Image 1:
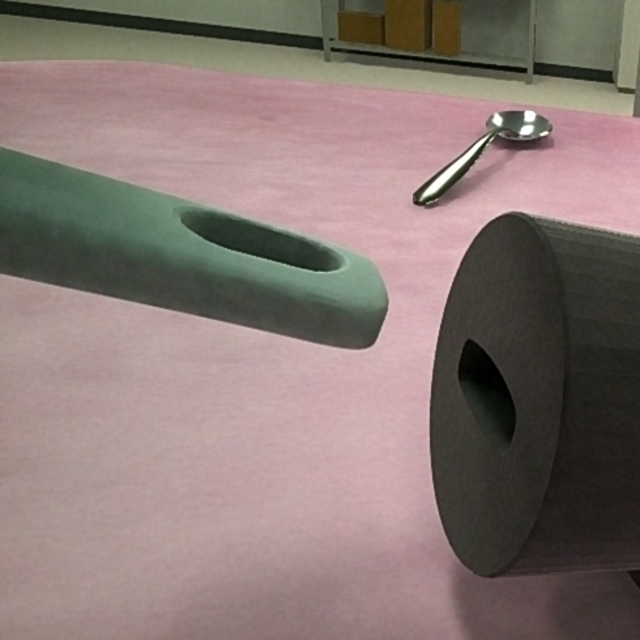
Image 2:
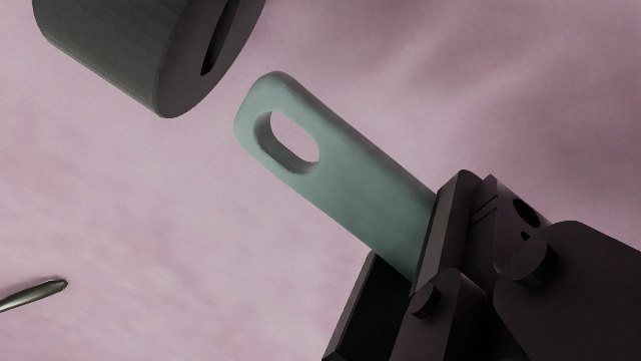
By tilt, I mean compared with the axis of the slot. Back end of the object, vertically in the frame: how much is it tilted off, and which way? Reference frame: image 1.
8°, up
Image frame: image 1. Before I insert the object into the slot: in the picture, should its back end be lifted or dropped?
Dropped
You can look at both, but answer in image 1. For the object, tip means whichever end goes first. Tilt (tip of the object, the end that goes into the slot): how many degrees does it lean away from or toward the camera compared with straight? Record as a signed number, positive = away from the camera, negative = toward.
4°
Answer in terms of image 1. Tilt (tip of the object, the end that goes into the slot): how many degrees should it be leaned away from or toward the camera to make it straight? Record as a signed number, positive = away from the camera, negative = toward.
-4°
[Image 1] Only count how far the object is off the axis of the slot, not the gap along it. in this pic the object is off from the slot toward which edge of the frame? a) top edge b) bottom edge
a
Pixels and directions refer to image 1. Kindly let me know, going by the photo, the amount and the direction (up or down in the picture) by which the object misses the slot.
Up, 10.2 mm
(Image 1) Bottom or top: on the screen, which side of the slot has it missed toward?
top
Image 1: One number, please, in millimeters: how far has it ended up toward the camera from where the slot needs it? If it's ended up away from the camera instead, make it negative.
-1.3 mm
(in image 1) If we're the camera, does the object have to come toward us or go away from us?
toward us
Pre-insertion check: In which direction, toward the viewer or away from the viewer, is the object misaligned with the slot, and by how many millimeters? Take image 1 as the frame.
Away from the viewer, 1.3 mm
